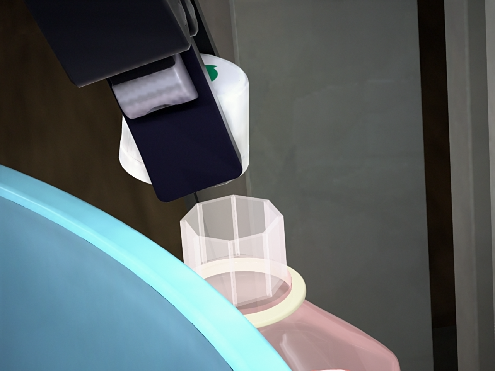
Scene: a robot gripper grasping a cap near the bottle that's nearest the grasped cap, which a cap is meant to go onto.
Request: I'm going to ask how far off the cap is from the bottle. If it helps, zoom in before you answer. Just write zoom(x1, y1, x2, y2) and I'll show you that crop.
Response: zoom(40, 60, 330, 350)
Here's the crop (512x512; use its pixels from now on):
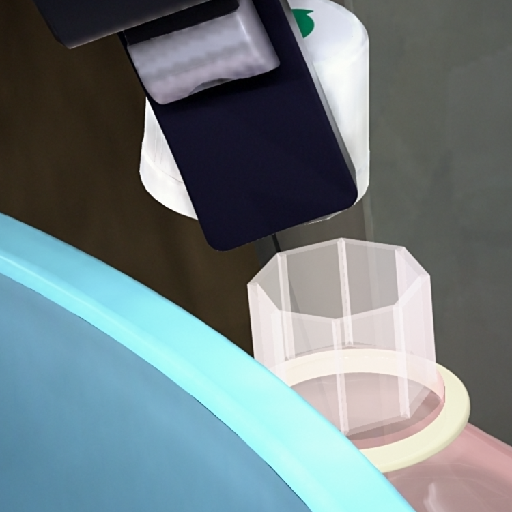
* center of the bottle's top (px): (338, 279)
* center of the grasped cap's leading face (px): (254, 180)
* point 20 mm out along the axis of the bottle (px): (327, 151)
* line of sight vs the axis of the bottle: 62°
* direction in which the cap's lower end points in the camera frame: [-0.04, 0.89, 0.45]
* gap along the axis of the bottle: 13.1 mm
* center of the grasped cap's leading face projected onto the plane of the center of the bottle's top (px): (262, 262)
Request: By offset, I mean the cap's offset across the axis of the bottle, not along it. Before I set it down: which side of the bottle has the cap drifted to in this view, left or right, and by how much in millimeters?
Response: Left, 10.4 millimeters
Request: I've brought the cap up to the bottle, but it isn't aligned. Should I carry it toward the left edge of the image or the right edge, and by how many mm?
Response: The right edge, 10.4 mm
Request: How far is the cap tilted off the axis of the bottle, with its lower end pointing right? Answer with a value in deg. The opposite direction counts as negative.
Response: -6
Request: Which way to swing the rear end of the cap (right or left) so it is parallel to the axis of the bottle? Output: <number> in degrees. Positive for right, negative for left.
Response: -6
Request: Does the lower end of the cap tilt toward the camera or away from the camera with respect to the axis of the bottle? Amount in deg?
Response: 0°
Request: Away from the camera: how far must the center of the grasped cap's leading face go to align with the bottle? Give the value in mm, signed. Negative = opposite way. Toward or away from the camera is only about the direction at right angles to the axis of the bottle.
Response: -7.1
